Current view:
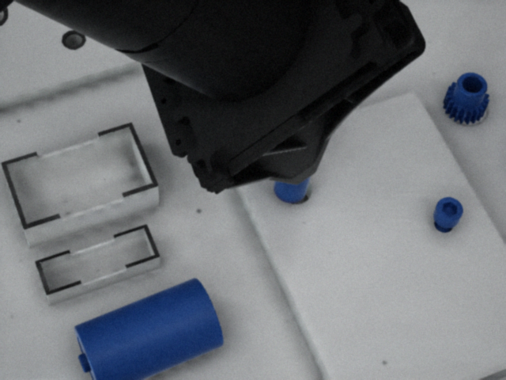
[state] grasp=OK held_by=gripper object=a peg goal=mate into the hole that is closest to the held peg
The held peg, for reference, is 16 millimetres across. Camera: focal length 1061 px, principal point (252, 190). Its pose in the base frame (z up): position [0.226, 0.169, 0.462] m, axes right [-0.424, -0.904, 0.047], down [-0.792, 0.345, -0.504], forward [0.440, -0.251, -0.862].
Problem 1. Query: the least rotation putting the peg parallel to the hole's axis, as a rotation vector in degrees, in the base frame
[-3, 0, 0]

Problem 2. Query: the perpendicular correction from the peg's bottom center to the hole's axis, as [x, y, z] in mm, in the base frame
[0.7, -3.3, 0.0]

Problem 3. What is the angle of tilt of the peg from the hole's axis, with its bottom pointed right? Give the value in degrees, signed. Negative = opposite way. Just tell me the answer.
-3

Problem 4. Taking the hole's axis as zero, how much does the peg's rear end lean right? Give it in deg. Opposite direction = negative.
3

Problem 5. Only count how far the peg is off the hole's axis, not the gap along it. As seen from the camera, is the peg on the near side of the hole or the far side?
near

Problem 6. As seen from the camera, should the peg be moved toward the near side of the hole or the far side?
far

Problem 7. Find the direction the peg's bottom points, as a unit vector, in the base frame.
[0.01, 0.06, -1.00]

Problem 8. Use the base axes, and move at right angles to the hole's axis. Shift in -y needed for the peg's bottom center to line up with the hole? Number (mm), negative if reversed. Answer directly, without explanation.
3.3
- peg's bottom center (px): (289, 189)
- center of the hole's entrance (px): (294, 188)
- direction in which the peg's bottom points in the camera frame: [-0.10, 0.52, 0.85]
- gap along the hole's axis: 2.9 mm
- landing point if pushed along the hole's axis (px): (289, 192)
